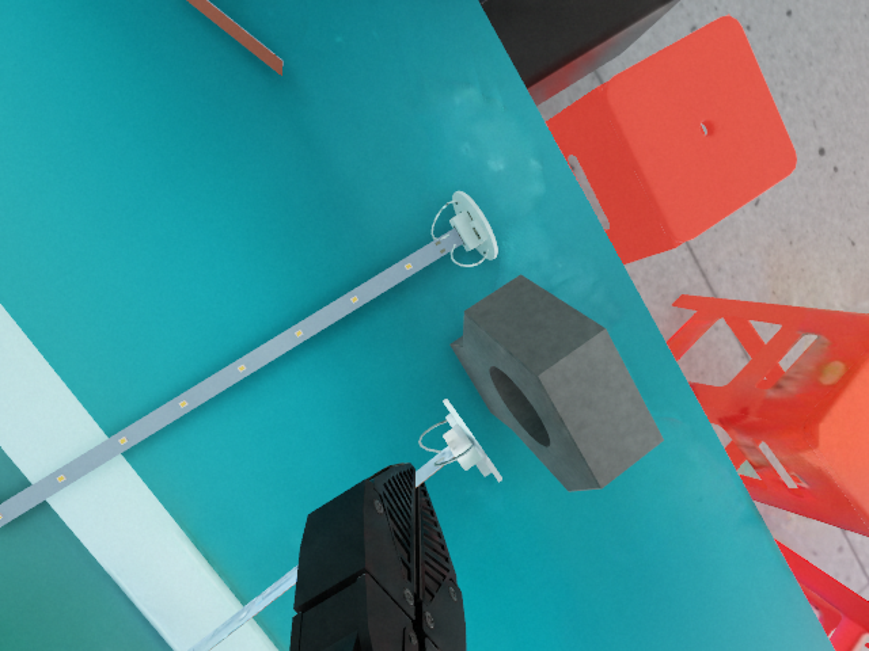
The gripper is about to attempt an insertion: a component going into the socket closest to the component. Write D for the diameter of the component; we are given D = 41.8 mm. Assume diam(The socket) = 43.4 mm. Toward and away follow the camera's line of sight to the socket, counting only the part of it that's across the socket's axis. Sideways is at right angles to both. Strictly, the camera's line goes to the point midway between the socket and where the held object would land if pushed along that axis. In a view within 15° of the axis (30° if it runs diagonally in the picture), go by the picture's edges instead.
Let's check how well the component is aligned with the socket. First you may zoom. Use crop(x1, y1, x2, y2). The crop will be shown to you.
crop(90, 171, 570, 651)
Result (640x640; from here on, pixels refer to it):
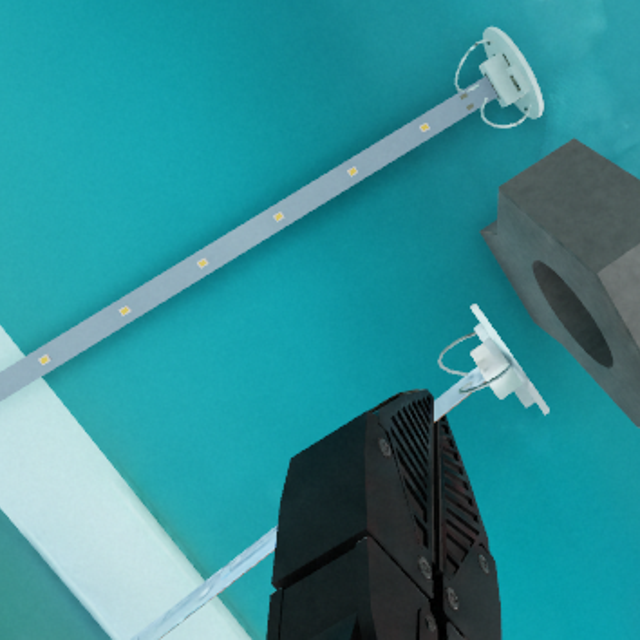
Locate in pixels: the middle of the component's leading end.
(511, 355)
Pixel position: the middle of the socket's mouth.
(570, 313)
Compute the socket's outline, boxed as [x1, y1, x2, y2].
[532, 260, 613, 368]
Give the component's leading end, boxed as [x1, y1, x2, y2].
[475, 303, 550, 410]
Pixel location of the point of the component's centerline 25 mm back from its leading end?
(449, 400)
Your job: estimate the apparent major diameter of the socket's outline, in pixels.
132
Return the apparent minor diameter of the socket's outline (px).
28
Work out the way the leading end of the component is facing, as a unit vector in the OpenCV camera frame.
[0.82, -0.57, 0.08]
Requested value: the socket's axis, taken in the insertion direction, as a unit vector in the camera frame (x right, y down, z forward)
[0.83, -0.53, 0.17]
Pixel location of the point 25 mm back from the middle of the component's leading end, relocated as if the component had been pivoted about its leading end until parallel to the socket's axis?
(449, 400)
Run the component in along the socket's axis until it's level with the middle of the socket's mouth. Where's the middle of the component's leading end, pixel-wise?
(572, 312)
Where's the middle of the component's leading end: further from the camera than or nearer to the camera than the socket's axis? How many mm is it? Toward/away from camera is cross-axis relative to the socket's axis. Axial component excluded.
Hard to tell from this view: probably between 13 mm nearer and 1 mm nearer. I'd look again from closer, or from another side.
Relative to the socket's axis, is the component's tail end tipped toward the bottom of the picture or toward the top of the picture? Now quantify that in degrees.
1° down
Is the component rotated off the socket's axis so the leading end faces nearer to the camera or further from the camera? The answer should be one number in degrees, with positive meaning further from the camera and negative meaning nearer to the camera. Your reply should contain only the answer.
-6
